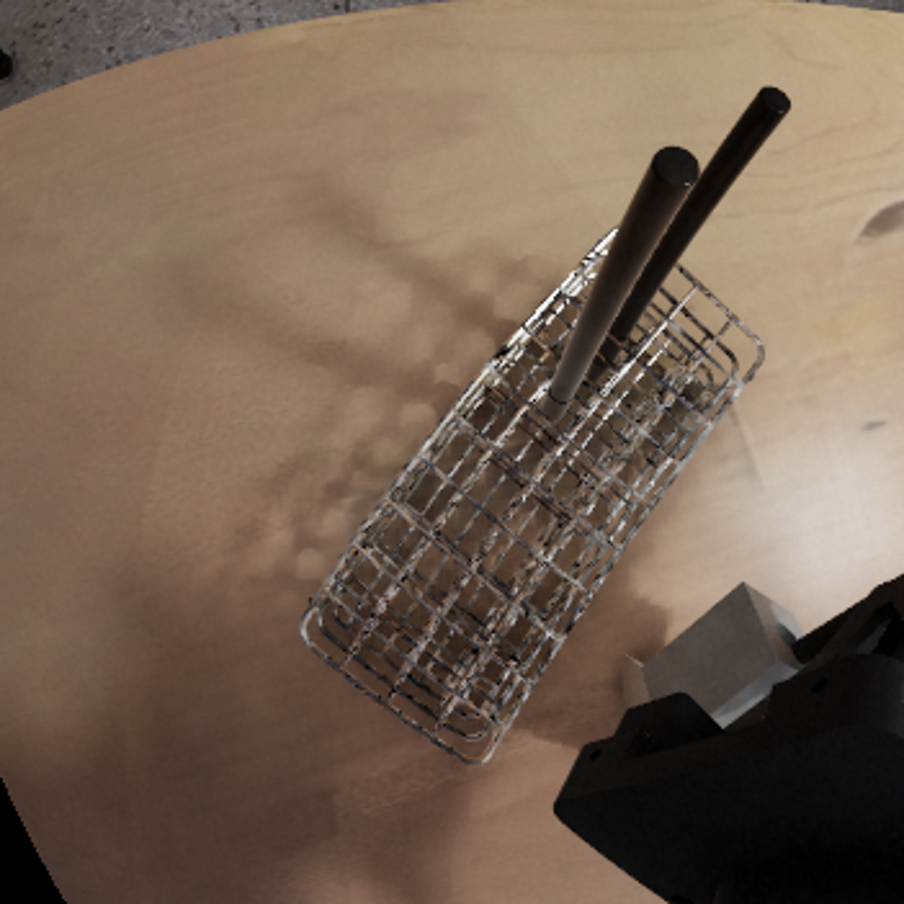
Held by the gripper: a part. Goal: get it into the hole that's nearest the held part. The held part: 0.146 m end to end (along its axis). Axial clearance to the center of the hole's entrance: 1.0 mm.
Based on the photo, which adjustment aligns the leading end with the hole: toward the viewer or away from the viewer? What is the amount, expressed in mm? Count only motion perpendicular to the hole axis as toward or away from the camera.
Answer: Unclear from this view: somewhere between 1.0 mm toward and 10.0 mm away. I'd look again from closer, or from another side.

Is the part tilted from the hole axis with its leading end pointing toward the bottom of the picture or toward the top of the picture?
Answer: up

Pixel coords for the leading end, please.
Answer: [797, 655]

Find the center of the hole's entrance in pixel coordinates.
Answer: [789, 638]

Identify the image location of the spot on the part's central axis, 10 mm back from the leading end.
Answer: [825, 638]

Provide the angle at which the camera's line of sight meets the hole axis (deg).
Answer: 72

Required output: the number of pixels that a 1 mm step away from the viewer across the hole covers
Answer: 1.0

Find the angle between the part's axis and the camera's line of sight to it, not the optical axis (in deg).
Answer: 72

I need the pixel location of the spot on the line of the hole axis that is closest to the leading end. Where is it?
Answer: [791, 636]

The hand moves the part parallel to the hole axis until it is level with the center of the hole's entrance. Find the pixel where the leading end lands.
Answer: [794, 657]

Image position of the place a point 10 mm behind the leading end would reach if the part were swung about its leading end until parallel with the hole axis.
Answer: [822, 634]
